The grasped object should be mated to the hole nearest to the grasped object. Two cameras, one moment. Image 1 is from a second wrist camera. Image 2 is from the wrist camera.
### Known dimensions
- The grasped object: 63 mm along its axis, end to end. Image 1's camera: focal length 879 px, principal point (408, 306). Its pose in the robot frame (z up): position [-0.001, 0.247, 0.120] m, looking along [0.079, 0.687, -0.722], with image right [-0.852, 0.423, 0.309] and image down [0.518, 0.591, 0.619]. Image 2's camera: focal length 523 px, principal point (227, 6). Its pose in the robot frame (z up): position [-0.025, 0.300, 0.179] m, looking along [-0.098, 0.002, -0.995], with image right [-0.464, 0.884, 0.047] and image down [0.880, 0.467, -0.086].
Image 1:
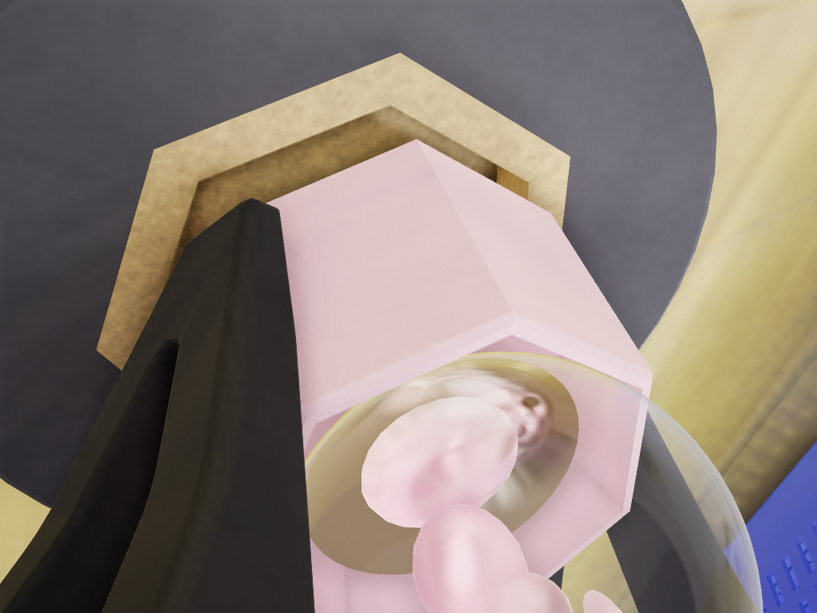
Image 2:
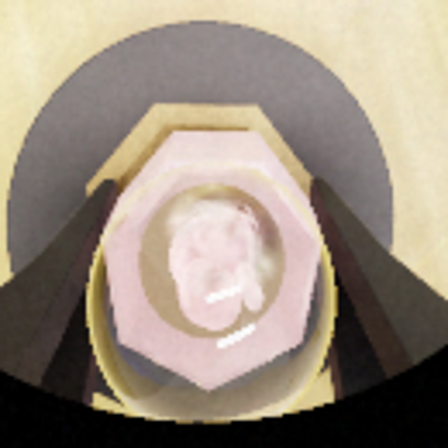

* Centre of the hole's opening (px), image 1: (354, 292)
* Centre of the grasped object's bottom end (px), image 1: (379, 321)
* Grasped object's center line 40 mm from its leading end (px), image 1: (510, 572)
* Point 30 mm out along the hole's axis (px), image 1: (430, 467)
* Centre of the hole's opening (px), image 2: (203, 214)
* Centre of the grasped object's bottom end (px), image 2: (213, 221)
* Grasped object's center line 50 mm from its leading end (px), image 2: (214, 299)
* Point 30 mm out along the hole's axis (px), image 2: (203, 258)
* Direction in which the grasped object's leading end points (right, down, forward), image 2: [-0.03, 0.15, 0.99]
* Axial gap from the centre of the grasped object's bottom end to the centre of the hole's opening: 4.5 mm
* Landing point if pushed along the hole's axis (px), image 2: (213, 216)
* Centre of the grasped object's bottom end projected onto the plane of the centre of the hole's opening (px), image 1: (369, 300)
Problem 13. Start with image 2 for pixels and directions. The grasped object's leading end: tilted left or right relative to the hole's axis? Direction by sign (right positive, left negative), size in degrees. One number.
1
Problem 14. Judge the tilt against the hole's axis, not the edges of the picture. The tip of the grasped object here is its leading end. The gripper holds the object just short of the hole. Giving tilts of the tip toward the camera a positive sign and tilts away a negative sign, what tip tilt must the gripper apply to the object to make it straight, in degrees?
+4°
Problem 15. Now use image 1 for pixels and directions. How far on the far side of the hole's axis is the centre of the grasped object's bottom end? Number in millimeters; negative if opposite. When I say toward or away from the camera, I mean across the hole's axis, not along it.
2.3
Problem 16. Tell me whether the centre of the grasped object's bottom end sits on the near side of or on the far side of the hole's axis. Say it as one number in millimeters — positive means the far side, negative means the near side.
2.3
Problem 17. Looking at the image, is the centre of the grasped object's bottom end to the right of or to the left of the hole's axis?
Right
